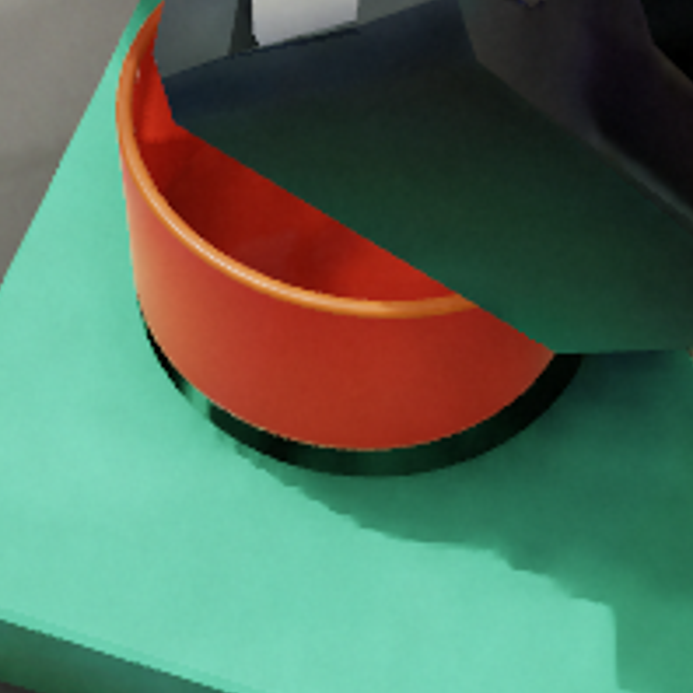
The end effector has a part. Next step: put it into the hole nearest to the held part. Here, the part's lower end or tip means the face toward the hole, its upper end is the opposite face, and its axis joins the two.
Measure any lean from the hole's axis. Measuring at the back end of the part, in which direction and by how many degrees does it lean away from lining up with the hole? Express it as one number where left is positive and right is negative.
-3°
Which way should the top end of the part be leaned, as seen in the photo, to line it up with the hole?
Left
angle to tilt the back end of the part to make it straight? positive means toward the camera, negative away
+4°
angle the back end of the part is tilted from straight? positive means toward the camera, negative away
-4°
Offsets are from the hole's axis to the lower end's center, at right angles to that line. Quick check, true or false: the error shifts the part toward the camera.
True
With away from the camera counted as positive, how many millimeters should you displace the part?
3 mm
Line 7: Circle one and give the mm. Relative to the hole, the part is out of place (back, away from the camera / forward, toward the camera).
Forward, toward the camera, 3 mm
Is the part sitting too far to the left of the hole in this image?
Yes
